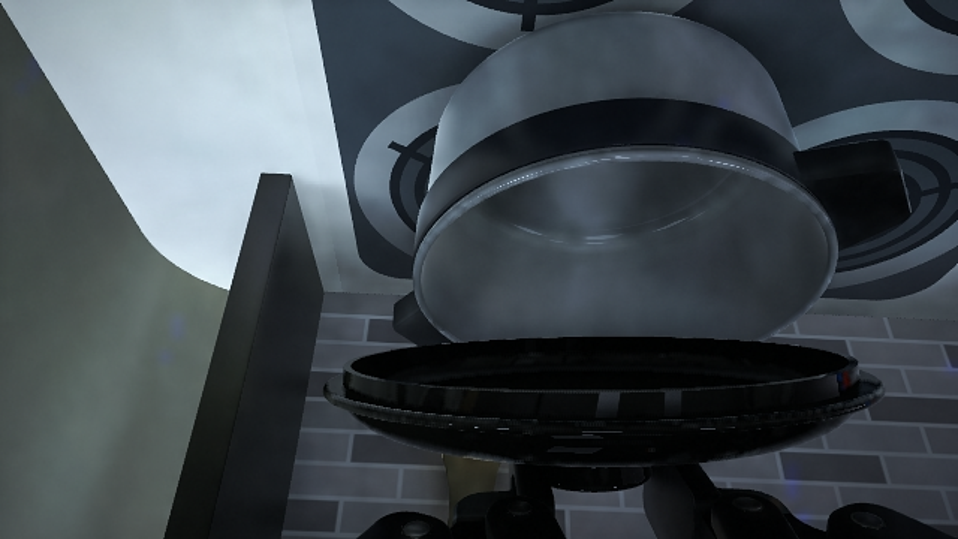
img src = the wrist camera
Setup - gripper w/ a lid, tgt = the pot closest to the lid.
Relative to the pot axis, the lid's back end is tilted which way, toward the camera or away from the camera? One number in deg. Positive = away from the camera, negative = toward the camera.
32

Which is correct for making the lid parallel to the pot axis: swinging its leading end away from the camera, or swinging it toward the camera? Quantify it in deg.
Away, 32°

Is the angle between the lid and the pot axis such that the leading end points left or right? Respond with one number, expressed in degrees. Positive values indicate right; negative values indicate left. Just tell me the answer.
3

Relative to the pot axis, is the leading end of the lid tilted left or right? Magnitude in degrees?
Right, 3°

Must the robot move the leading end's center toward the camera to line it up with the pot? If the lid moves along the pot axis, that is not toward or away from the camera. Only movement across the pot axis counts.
No

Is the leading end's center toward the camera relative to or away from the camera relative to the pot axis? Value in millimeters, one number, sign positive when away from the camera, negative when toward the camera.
-29.5
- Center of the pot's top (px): (615, 294)
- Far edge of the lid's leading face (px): (595, 336)
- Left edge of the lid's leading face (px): (358, 356)
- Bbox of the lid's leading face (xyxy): [343, 336, 856, 392]
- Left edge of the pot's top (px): (418, 308)
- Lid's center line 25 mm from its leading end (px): (589, 459)
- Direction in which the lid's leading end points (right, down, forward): [-0.03, -1.00, 0.02]
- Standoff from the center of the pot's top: 33.7 mm
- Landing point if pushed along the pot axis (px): (579, 240)
